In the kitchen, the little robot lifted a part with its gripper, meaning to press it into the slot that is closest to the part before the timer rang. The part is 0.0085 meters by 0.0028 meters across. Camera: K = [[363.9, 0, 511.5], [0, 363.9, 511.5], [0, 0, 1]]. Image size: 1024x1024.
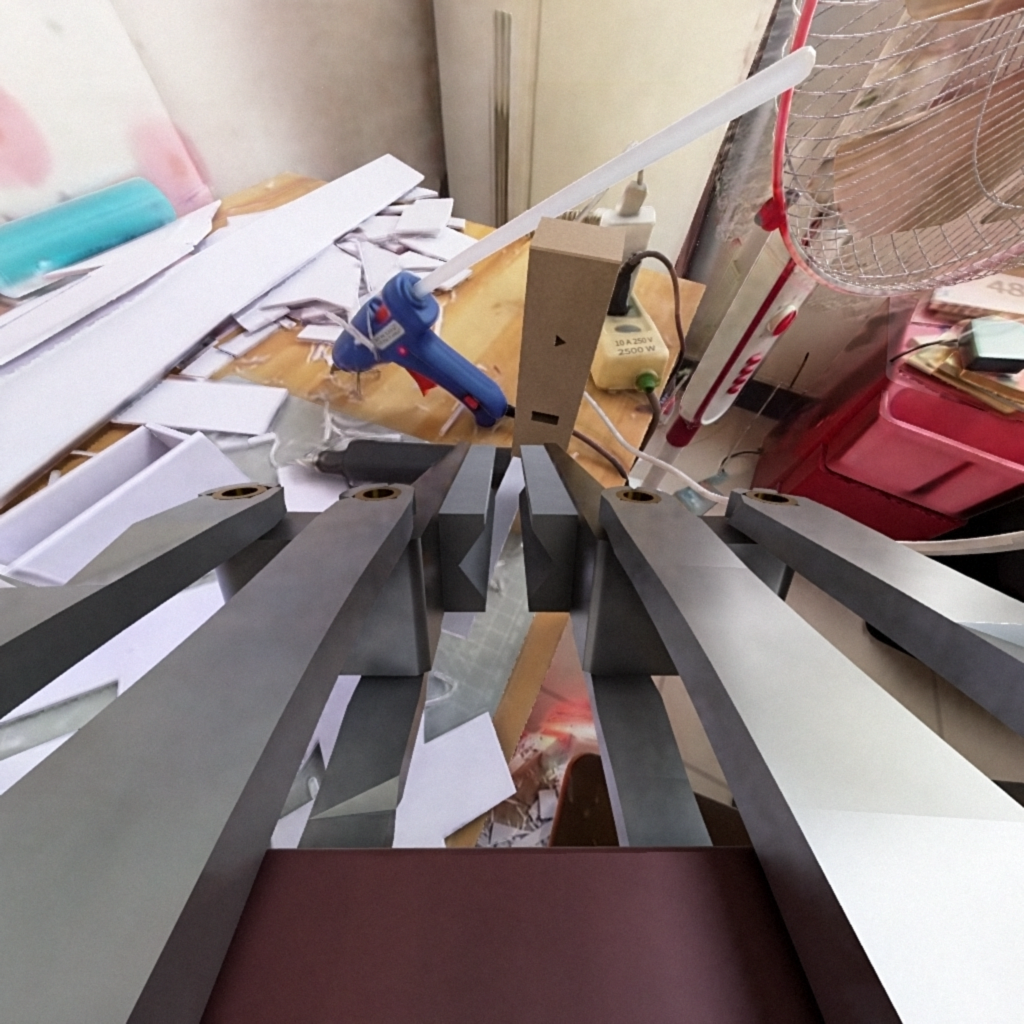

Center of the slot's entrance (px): (544, 418)
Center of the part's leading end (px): (523, 461)
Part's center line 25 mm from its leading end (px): (501, 514)
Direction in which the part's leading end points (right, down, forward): [0.31, -0.77, 0.57]
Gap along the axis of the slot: 20.6 mm
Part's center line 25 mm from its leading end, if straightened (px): (508, 519)
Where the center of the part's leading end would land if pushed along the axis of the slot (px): (534, 421)

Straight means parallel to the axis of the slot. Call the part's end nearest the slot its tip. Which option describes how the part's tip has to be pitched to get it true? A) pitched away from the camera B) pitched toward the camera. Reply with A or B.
B

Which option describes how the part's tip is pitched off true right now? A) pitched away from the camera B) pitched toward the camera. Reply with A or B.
A

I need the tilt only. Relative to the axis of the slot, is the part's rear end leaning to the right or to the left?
Left

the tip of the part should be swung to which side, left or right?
left

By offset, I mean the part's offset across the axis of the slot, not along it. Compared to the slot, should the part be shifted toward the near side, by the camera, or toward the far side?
Toward the near side, 3.3 mm.

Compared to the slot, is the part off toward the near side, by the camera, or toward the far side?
Toward the far side, 3.3 mm.

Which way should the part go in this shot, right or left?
It should go right.

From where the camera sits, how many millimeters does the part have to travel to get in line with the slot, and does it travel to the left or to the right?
3.5 mm, to the right

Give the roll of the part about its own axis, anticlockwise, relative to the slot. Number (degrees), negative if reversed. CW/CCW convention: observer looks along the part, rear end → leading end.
2
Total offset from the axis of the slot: 4.8 mm
